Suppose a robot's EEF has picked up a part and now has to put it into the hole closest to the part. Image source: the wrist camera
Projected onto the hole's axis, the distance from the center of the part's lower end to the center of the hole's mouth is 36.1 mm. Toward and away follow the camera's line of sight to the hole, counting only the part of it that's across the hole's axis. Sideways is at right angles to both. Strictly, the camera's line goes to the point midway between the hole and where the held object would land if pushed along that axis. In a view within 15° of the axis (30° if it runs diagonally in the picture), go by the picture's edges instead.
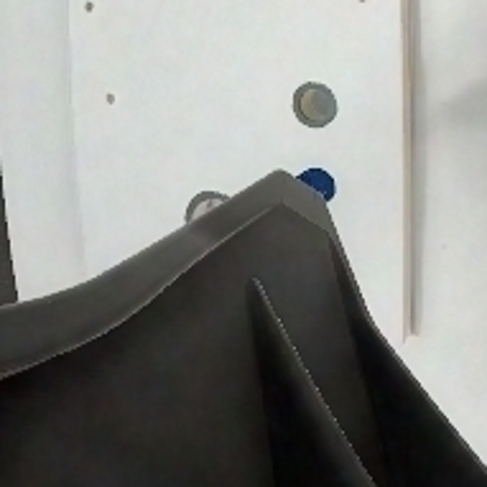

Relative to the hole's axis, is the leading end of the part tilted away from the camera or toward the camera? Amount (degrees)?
Can't tell exactly from this view: somewhere between 30° toward and 23° away. A closer look or another angle would help.

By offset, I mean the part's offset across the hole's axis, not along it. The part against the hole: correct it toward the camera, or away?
away

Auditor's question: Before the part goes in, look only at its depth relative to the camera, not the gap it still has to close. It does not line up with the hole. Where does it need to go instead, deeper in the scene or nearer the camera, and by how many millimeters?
Deeper in the scene, 6 mm

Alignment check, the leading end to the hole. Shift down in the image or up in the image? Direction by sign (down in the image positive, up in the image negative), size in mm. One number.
-17

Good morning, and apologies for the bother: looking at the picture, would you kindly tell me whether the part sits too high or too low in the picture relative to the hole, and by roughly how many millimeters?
Too low, by 17 mm

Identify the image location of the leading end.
[317, 185]

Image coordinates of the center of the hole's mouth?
[314, 105]

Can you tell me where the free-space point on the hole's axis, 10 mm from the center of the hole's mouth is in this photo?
[300, 110]

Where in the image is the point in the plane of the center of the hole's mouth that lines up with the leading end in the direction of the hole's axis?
[363, 151]
